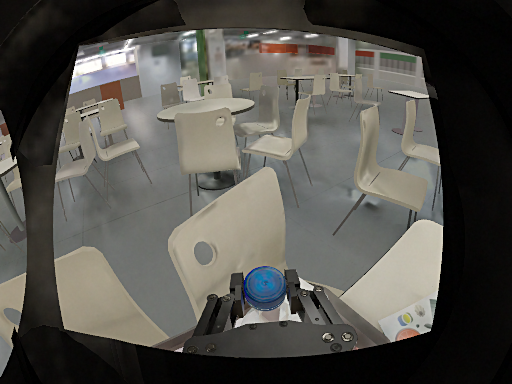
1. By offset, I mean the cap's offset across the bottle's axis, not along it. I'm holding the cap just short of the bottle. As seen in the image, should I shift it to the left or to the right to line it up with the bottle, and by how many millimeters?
To the right, 6.6 mm
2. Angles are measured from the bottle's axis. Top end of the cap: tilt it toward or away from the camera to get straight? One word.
away
